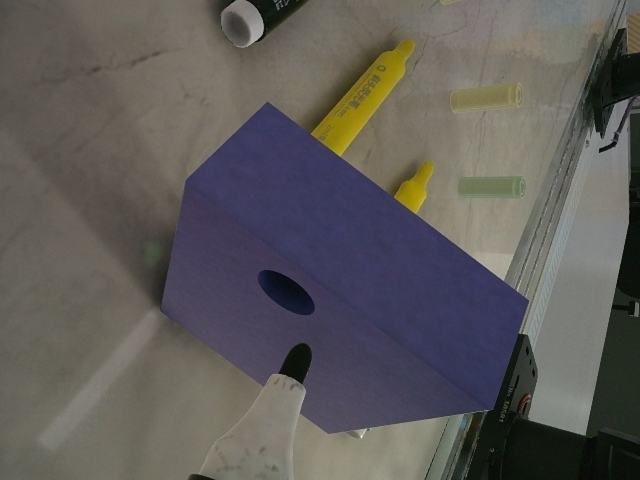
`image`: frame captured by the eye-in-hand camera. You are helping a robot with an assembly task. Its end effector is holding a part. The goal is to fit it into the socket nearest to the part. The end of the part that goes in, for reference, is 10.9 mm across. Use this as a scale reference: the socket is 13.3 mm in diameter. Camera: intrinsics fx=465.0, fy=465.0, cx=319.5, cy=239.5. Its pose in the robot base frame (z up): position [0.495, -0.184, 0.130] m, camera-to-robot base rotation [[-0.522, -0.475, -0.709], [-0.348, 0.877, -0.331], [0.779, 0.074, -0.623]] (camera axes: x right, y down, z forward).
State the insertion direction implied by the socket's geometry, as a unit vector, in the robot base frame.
[-0.31, -0.95, 0.00]

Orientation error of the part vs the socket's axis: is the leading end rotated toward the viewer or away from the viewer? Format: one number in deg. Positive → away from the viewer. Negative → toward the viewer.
4.2

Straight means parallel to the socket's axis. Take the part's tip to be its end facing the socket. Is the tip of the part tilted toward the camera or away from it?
away

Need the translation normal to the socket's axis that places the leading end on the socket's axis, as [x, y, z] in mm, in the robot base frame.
[2.4, -0.8, -9.3]

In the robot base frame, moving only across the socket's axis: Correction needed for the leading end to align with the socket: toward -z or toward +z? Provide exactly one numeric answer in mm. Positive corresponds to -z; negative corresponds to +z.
9.3

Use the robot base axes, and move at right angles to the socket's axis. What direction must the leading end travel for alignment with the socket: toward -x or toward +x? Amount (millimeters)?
2.4 mm +x

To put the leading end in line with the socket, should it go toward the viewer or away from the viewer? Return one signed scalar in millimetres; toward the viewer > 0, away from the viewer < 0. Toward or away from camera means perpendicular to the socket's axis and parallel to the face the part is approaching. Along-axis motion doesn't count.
-4.7

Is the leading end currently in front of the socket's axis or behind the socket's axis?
In front

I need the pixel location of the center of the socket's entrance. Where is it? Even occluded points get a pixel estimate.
(285, 293)

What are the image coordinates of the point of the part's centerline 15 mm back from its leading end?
(270, 425)

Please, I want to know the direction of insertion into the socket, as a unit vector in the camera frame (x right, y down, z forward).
[0.49, -0.69, 0.53]

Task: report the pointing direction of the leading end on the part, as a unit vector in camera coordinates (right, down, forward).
[0.36, -0.72, 0.59]

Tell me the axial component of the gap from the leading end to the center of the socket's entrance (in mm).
8.1

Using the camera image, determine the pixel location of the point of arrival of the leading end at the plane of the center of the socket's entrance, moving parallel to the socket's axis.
(327, 309)

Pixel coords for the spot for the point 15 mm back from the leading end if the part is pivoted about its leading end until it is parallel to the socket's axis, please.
(258, 419)
